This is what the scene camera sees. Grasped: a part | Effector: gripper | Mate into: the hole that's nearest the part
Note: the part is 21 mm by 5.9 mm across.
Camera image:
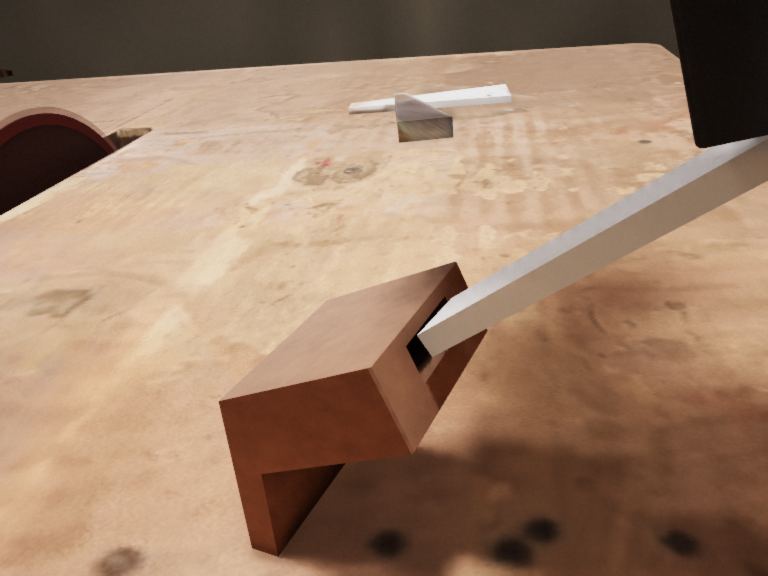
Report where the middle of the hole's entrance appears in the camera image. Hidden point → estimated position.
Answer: [435, 337]
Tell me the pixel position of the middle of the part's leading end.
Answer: [442, 326]
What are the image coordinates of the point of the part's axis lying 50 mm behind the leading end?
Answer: [637, 217]
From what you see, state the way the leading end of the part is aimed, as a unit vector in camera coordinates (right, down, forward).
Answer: [-0.69, 0.44, 0.57]
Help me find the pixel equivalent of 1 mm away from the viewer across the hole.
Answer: 2.1
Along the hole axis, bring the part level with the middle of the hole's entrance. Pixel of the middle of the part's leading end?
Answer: [428, 329]
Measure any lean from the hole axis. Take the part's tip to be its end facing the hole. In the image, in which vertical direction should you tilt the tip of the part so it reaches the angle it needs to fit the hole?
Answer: Up
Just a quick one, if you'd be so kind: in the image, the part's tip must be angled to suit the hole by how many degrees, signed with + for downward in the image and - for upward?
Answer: -12.8°
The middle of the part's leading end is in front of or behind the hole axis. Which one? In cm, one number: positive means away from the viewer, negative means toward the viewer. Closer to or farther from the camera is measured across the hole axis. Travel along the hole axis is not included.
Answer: -0.23
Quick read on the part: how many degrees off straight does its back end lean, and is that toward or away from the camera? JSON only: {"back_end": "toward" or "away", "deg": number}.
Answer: {"back_end": "toward", "deg": 4.5}
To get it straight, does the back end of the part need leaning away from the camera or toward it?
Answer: Away from the camera
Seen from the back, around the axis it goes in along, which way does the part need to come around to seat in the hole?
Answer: Counterclockwise
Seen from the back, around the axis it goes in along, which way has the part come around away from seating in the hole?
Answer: Clockwise
